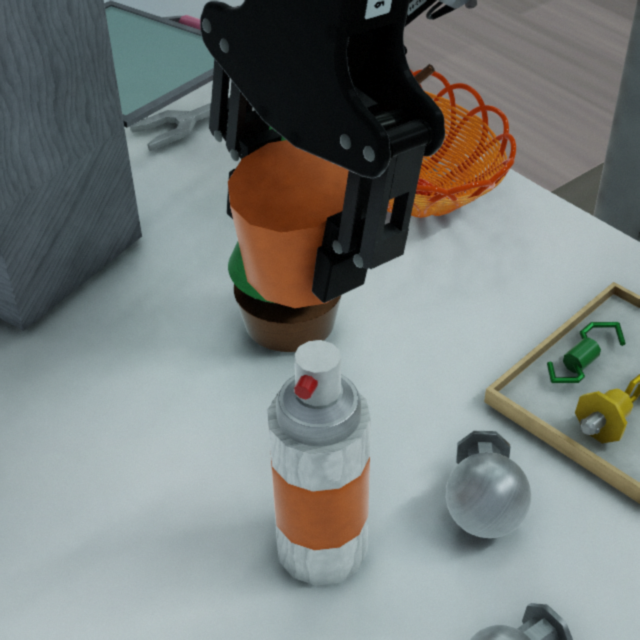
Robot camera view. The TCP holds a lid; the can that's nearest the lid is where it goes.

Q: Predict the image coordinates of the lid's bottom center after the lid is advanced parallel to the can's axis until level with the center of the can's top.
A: [307, 359]
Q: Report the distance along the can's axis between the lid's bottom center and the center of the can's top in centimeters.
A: 5.02 cm
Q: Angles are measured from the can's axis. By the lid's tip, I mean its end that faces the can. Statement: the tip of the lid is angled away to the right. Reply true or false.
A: true
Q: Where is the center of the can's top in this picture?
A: [317, 355]
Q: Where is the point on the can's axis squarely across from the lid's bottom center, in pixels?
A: [315, 257]
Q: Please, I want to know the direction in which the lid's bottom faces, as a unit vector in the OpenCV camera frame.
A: [0.09, 0.60, 0.80]
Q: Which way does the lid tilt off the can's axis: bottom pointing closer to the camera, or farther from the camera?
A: Farther
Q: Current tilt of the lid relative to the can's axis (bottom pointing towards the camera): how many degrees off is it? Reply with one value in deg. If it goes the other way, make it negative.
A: -10
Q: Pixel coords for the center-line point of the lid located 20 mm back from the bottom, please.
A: [297, 223]
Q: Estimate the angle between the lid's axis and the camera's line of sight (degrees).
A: 41
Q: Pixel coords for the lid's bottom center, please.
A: [303, 260]
